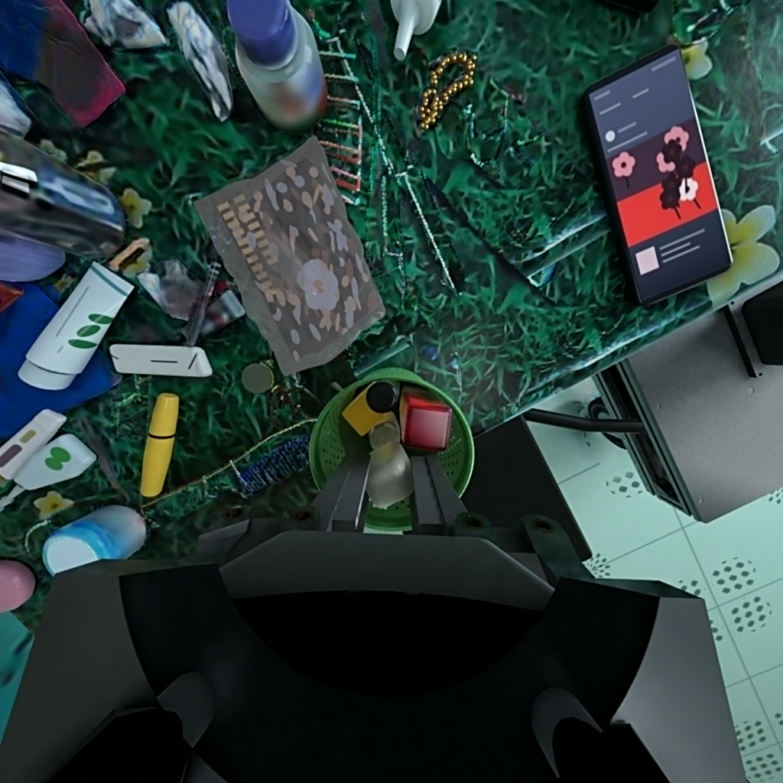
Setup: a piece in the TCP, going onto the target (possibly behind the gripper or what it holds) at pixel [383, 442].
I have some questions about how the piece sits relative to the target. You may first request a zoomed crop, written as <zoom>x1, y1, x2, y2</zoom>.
<zoom>340, 390, 440, 490</zoom>
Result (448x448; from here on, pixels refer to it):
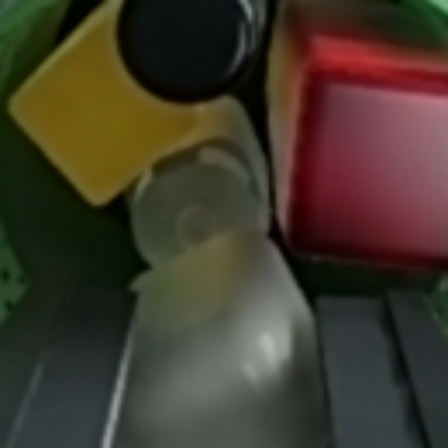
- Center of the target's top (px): (195, 235)
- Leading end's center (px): (220, 317)
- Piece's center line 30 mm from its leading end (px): (216, 418)
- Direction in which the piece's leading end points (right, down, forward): [0.01, -0.11, 0.99]
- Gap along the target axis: 32.2 mm
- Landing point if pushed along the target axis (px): (224, 234)
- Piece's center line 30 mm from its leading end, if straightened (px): (216, 430)

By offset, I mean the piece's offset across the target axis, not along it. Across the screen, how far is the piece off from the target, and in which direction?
4.5 mm to the right

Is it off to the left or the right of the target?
right

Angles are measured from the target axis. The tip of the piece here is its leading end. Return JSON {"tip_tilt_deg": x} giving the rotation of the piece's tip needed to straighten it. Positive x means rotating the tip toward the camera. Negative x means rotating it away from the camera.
{"tip_tilt_deg": 2.7}

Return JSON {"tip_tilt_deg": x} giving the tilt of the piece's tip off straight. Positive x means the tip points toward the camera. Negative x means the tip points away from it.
{"tip_tilt_deg": -2.7}
